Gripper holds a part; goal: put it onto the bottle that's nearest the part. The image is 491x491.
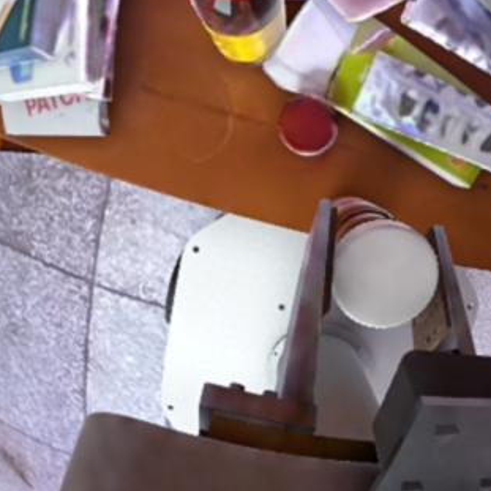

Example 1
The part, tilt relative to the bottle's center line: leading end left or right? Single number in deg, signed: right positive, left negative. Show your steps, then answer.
Leading end at [380, 270]
10 mm back along its center line: [386, 278]
If it were straight, that would be at [387, 277]
The difference has a component of 0.7 px left
At about 2.94 px/mm, that's 0.7 / 2.94 = 0.2 mm
Its back end leans asin(0.2 / 10) = 1° that way, so its leading end points right
So: 1
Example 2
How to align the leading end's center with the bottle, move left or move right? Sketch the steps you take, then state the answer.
Leading end at [380, 270], bottle at [372, 251]
Gap along the axis ≈ 30.5 mm
Pushed straight on, it lands at [363, 252]
Its miss has a component of 8.6 px left
Scale that way ≈ 2.31 px/mm
Offset = 8.6 / 2.31 = 3.7 mm
So: Right
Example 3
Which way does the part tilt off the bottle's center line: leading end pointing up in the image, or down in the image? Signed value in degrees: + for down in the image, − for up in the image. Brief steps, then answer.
Leading end at [380, 270]
10 mm back along its center line: [386, 278]
If it were straight, that would be at [387, 277]
The difference has a component of 1.0 px down in the image
At about 2.86 px/mm, that's 1.0 / 2.86 = 0.3 mm
Its back end leans asin(0.3 / 10) = 2° that way, so its leading end points up in the image
So: -2
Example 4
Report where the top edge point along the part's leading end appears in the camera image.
[381, 219]
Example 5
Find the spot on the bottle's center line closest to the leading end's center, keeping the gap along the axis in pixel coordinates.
[390, 269]
